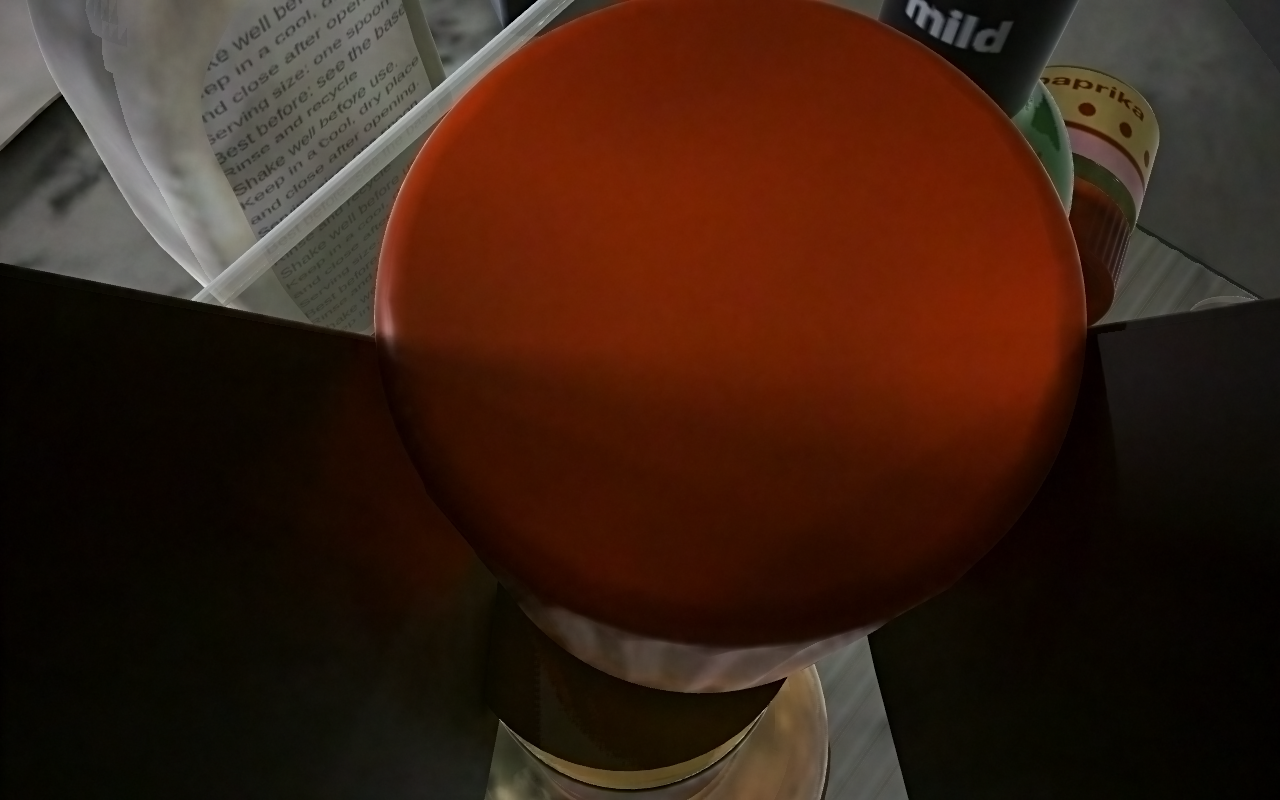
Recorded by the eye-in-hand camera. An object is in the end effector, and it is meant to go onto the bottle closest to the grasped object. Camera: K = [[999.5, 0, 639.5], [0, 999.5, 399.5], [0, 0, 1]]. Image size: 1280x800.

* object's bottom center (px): [697, 457]
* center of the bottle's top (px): [628, 577]
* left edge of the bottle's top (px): [446, 569]
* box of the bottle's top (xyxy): [448, 411, 810, 770]
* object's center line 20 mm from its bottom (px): [728, 291]
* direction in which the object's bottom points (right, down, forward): [0.00, 0.33, 0.94]
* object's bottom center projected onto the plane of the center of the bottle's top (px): [692, 497]

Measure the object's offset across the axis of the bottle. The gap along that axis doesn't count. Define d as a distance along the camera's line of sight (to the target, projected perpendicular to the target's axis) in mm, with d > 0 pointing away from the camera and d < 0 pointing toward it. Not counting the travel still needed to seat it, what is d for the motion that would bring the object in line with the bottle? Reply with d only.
-4.9

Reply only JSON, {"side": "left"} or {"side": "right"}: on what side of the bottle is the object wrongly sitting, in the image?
{"side": "right"}

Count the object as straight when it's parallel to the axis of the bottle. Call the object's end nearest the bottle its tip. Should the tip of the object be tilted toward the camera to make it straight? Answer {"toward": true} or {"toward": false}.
{"toward": true}

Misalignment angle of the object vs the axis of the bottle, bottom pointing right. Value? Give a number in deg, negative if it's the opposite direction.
-1

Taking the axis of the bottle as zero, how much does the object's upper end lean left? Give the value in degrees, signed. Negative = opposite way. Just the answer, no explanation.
-1
